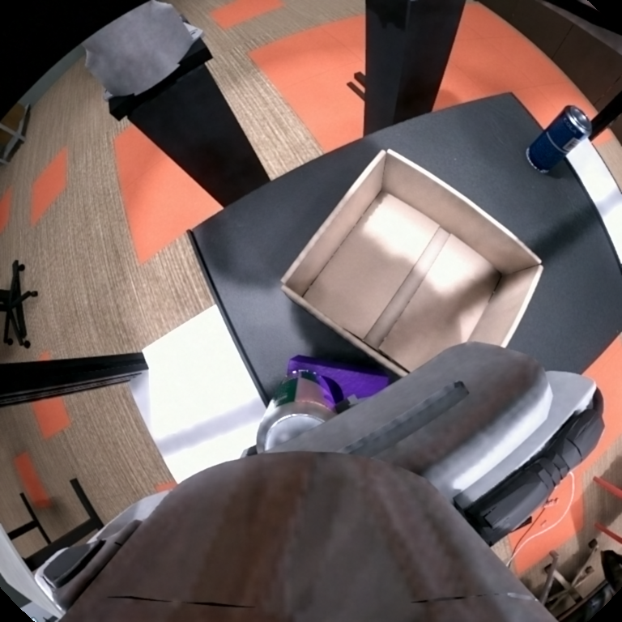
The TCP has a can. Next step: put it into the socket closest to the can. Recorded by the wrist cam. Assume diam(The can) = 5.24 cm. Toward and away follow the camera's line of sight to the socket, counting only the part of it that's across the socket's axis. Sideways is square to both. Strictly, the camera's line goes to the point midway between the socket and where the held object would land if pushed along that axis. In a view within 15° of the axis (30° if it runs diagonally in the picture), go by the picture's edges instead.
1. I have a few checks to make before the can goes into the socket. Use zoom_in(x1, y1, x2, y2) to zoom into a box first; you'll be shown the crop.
zoom_in(220, 310, 390, 480)
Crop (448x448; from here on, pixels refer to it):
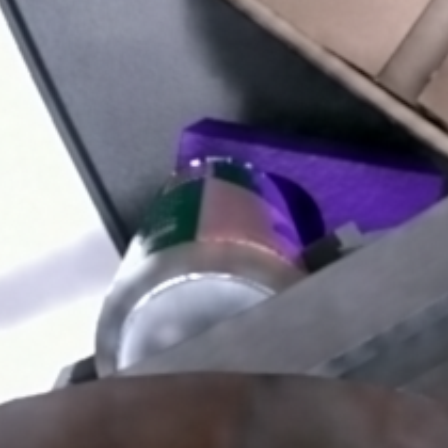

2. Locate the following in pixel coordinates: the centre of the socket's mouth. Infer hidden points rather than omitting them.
(258, 236)

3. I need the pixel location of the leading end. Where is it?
(218, 224)

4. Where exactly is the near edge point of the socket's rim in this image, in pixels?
(289, 179)

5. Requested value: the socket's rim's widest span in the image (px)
134

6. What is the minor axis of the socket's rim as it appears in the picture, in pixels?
127

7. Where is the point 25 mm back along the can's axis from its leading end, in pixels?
(218, 240)

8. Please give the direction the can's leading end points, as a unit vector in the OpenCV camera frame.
[-0.02, 0.07, 1.00]

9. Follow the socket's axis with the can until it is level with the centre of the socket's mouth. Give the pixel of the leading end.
(228, 209)

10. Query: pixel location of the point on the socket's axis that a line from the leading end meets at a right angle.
(251, 254)

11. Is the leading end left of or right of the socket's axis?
Left

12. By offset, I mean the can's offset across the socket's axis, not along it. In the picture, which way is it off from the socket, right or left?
left

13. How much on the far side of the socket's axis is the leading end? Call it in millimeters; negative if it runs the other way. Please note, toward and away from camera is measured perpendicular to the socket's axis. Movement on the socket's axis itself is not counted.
-4.6

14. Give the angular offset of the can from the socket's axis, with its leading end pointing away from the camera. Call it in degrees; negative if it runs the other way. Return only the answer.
4

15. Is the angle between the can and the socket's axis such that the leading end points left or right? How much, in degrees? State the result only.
7° left

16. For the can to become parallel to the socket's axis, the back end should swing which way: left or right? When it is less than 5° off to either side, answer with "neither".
Left
